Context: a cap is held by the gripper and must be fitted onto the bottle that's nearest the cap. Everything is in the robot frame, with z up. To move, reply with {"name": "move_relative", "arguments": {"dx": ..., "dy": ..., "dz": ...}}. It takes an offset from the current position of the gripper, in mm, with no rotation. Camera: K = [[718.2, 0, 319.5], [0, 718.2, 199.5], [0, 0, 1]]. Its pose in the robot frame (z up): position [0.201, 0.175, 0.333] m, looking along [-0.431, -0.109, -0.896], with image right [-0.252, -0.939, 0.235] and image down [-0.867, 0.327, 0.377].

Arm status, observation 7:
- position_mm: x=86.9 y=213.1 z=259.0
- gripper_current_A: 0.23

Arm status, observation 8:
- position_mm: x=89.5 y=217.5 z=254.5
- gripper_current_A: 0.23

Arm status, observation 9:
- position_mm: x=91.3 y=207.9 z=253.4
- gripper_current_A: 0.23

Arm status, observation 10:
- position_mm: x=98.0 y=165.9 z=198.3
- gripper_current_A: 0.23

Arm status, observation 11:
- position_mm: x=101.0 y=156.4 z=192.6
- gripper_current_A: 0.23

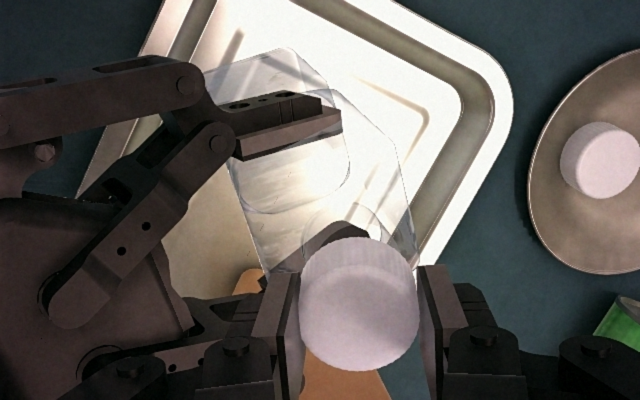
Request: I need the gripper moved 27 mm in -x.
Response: {"name": "move_relative", "arguments": {"dx": -27.0, "dy": 0.0, "dz": 0.0}}

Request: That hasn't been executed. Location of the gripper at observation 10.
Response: x=98.0 y=165.9 z=198.3

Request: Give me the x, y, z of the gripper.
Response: x=101.0 y=156.4 z=192.6

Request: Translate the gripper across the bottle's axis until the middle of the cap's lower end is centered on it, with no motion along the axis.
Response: {"name": "move_relative", "arguments": {"dx": -0.4, "dy": -3.1, "dz": 0.0}}
